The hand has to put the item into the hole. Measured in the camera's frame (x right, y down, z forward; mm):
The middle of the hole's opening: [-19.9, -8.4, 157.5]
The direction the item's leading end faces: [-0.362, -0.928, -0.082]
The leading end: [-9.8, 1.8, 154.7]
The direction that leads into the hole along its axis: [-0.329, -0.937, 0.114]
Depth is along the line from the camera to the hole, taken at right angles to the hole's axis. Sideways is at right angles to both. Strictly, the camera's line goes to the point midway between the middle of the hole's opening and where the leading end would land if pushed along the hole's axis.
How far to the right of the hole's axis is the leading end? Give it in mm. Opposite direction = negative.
6.0
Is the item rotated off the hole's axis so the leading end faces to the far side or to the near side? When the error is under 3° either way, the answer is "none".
near side
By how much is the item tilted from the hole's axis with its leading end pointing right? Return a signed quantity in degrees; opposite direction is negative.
-3
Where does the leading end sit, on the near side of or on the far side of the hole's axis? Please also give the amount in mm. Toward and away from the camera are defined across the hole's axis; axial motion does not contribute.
near side, 1.9 mm
